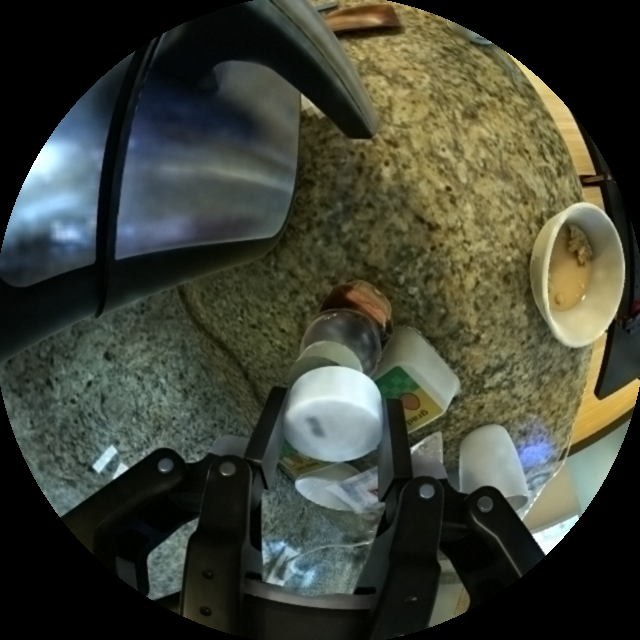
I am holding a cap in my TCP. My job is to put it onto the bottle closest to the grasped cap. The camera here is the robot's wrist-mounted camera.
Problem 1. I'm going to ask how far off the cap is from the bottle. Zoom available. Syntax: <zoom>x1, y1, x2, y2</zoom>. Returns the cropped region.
<zoom>250, 310, 450, 510</zoom>
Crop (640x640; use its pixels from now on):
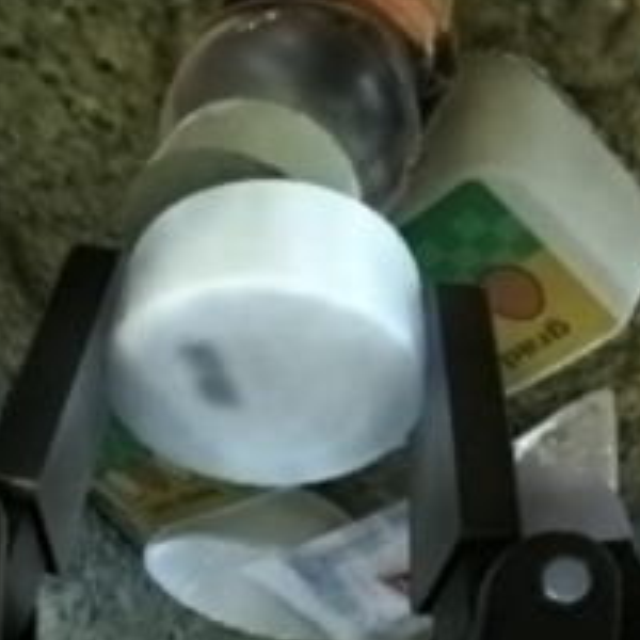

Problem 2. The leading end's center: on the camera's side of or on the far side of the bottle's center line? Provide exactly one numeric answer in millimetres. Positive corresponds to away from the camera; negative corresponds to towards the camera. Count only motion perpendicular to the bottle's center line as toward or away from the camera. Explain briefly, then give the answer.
Leading end at (272, 300), bottle at (227, 247)
Gap along the axis ≈ 9.5 mm
Pushed straight on, it lands at (289, 259)
Its miss has a component of 15.9 px towards the camera
Scale that way ≈ 4.87 px/mm
Offset = 15.9 / 4.87 = 3.3 mm
So: -3.3

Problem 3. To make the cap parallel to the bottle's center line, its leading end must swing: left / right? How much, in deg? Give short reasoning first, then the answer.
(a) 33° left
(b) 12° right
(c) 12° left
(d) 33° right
Leading end at (272, 300)
10 mm back along its center line: (267, 351)
If it were straight, that would be at (250, 349)
The difference has a component of 16.0 px right
At about 7.72 px/mm, that's 16.0 / 7.72 = 2.1 mm
Its tail end leans asin(2.1 / 10) = 12° that way, so its leading end points left
So: b

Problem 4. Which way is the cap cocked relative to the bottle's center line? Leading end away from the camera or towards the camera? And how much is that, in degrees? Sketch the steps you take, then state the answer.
Leading end at (272, 300)
10 mm back along its center line: (267, 351)
If it were straight, that would be at (250, 349)
The difference has a component of 4.5 px towards the camera
At about 5.02 px/mm, that's 4.5 / 5.02 = 0.9 mm
Its tail end leans asin(0.9 / 10) = 5° that way, so its leading end points away from the camera
So: 5° away

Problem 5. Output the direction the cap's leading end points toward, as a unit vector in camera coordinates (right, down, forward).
[0.11, -0.35, 0.93]

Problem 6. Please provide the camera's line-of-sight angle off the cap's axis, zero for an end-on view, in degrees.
42
